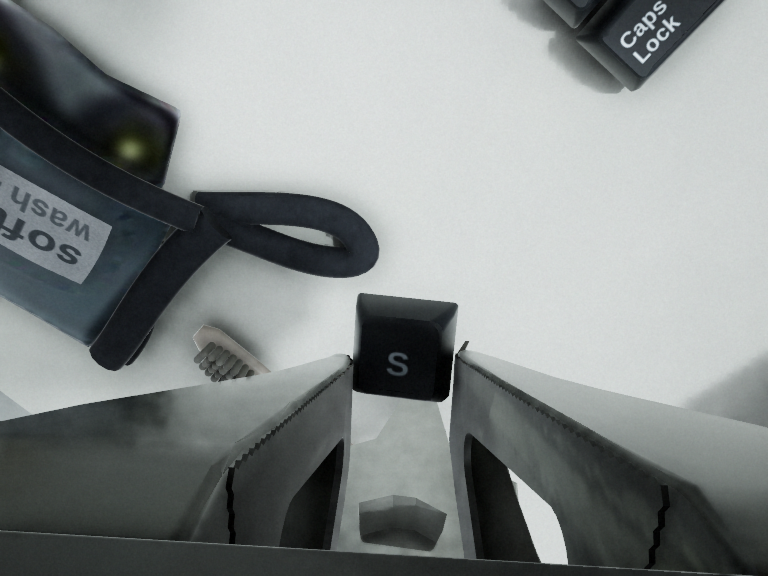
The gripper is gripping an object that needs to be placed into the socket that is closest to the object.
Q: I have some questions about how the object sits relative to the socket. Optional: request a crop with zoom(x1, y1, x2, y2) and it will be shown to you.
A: zoom(210, 116, 670, 576)
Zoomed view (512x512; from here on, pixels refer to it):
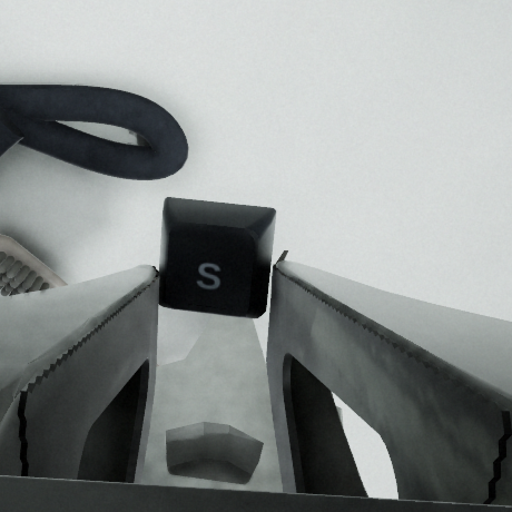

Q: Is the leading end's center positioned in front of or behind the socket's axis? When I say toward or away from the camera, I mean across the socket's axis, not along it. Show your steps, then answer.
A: Leading end at (209, 314), socket at (211, 450)
Gap along the axis ≈ 34.5 mm
Pushed straight in, it lands at (207, 458)
Its miss has a component of 8.7 px toward the viewer
Scale that way ≈ 4.52 px/mm
Offset = 8.7 / 4.52 = 1.9 mm
So: In front

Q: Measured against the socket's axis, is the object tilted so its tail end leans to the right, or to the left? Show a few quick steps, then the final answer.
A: Leading end at (209, 314)
10 mm back along its center line: (213, 255)
If it were straight, that would be at (209, 263)
The difference has a component of 4.2 px to the right
At about 6.44 px/mm, that's 4.2 / 6.44 = 0.7 mm
Its tail end leans asin(0.7 / 10) = 4° that way, so its leading end points to the left
So: Right

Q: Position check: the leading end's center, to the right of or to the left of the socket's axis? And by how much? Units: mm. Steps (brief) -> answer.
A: Leading end at (209, 314), socket at (211, 450)
Gap along the axis ≈ 34.5 mm
Pushed straight in, it lands at (207, 458)
Its miss has a component of 4.0 px to the left
Scale that way ≈ 5.28 px/mm
Offset = 4.0 / 5.28 = 0.8 mm
So: 0.8 mm left

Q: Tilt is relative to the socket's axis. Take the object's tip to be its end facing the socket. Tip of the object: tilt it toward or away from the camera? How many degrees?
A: Away, 15°

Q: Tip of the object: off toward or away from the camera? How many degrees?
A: Toward, 15°

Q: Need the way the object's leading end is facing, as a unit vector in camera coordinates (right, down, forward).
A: [-0.07, 0.97, 0.23]

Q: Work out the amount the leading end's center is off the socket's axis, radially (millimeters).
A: 2.1
